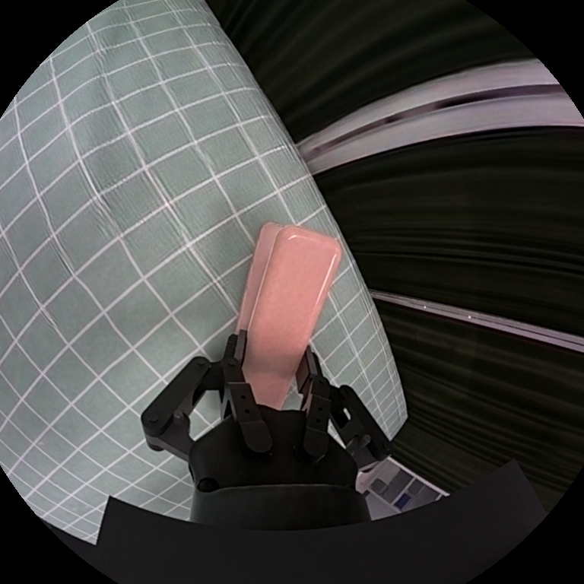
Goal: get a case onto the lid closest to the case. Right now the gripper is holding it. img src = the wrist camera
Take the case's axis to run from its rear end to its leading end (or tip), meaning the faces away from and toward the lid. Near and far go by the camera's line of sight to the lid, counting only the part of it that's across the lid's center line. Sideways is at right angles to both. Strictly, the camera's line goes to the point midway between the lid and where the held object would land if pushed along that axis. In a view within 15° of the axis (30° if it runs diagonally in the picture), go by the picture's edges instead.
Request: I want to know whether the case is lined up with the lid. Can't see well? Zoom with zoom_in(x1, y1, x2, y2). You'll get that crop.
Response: zoom_in(130, 150, 490, 510)
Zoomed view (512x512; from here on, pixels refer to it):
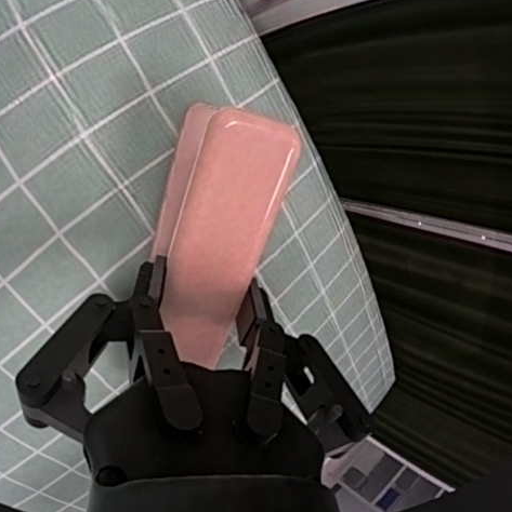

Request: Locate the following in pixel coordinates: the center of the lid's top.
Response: [187, 253]

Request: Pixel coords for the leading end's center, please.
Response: [201, 279]

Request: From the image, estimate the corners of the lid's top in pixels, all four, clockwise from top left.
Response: [190, 97], [251, 121], [190, 373], [130, 377]

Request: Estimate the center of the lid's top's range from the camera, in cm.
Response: 22.4 cm

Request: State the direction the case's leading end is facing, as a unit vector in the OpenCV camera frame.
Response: [-0.12, -0.31, 0.94]

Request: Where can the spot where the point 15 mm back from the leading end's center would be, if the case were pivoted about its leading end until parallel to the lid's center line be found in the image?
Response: [214, 289]

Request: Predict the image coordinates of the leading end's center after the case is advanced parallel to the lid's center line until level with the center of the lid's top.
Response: [177, 261]

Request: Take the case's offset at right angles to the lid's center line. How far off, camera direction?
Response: 3 mm too close to the camera.

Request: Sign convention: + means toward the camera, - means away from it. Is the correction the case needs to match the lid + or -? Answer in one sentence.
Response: The correction is -.

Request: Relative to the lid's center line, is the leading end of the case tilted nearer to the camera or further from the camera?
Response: Further

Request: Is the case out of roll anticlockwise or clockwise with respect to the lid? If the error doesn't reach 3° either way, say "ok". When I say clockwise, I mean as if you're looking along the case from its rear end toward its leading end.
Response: ok

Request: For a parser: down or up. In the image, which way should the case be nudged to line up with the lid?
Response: up

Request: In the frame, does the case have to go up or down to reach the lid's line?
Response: It has to go up in the frame.

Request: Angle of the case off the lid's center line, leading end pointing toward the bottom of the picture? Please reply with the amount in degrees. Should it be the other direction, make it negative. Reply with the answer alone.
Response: -23

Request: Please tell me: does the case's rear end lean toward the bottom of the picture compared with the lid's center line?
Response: Yes
